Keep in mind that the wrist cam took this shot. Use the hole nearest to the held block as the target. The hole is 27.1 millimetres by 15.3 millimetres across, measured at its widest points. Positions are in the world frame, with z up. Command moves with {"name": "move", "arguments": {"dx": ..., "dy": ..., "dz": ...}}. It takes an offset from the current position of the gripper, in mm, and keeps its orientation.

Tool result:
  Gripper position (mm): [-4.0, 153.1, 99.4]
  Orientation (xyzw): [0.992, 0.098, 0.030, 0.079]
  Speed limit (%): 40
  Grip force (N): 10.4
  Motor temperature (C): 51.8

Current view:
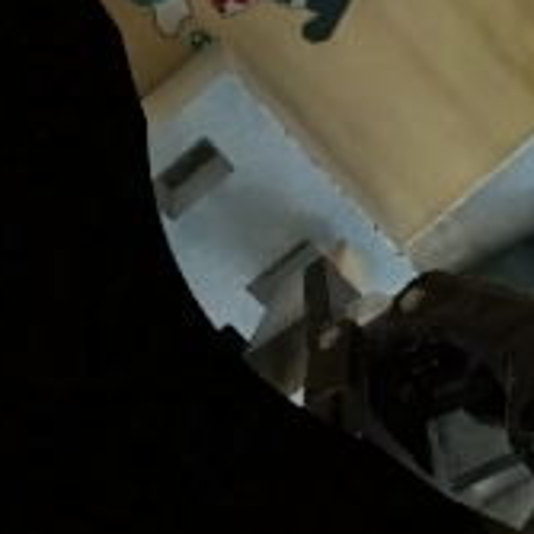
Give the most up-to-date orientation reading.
[0.992, 0.098, 0.030, 0.079]
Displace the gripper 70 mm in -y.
{"name": "move", "arguments": {"dx": 0.0, "dy": -70.0, "dz": 0.0}}
